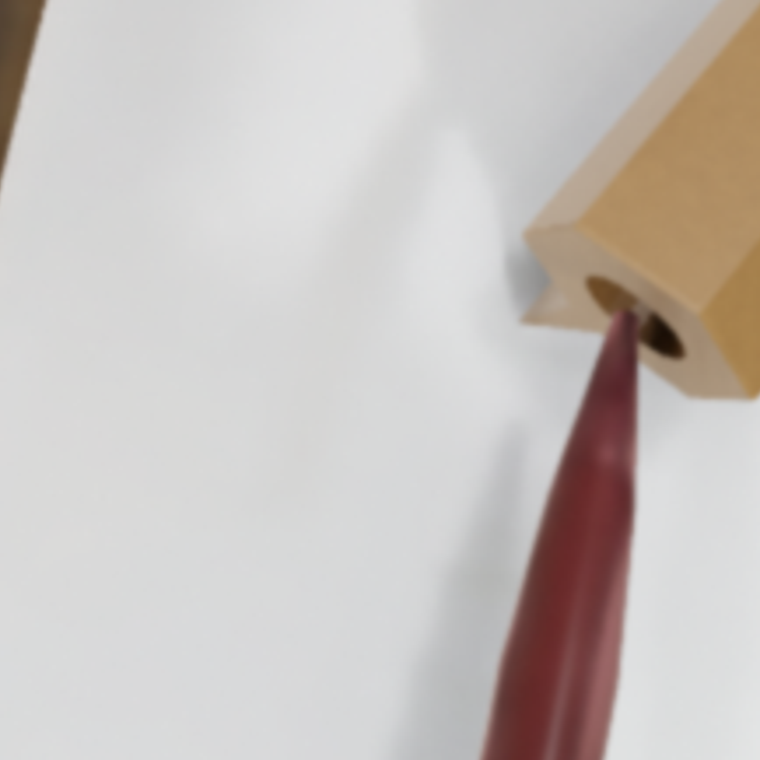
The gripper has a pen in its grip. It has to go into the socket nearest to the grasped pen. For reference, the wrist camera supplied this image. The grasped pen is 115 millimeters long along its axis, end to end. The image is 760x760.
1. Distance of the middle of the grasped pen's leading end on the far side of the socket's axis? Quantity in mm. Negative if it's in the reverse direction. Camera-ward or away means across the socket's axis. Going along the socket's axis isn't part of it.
-6.0

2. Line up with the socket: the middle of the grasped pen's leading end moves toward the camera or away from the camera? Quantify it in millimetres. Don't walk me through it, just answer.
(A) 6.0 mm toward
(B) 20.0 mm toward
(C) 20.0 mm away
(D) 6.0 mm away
D

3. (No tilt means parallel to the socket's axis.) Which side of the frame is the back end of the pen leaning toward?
Right

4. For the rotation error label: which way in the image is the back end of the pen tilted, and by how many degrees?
Right, 26.7°

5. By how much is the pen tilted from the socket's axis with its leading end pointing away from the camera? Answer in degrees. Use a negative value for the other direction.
+6.1

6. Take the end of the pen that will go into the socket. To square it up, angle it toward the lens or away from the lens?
Toward the lens

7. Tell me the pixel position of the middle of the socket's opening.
[635, 317]

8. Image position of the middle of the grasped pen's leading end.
[627, 308]

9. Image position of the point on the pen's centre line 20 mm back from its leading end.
[582, 550]

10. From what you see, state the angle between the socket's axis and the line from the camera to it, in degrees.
73.7

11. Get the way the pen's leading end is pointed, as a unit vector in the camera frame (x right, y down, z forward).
[0.19, -0.94, 0.27]

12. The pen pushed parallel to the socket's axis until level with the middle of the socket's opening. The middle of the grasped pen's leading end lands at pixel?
[639, 294]
